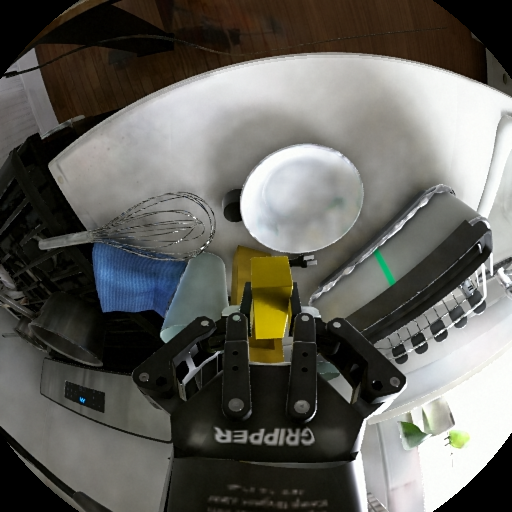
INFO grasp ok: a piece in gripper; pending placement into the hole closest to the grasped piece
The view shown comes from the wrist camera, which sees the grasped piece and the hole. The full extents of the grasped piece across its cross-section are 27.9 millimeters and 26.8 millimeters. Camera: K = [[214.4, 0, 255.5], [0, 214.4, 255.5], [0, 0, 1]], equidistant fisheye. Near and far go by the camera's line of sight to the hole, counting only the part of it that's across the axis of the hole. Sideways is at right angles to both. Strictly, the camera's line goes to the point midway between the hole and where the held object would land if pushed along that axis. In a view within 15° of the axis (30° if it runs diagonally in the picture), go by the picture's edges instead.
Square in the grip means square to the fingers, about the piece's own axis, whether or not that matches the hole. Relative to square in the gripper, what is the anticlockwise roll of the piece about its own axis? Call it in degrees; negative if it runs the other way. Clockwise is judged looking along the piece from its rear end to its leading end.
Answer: 5
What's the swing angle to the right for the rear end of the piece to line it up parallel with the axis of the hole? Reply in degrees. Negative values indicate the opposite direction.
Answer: 17
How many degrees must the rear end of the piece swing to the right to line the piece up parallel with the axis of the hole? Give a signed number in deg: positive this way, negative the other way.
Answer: 17
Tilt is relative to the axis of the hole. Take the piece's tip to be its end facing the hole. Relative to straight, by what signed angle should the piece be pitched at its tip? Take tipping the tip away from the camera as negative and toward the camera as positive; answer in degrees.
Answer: +17°
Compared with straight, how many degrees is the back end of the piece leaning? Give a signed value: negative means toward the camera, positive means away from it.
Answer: -17°
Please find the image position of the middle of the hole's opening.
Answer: [261, 335]
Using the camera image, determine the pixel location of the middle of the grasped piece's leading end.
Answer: [268, 326]
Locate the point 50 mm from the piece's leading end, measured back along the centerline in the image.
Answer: [269, 297]
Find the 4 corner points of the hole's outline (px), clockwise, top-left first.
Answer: [248, 321], [272, 325], [274, 349], [249, 347]
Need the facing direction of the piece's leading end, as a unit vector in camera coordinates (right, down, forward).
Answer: [0.03, 0.71, 0.70]
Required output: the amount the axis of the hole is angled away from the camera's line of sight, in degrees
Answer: 34°
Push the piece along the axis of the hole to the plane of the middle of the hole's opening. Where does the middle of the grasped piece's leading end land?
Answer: [261, 334]
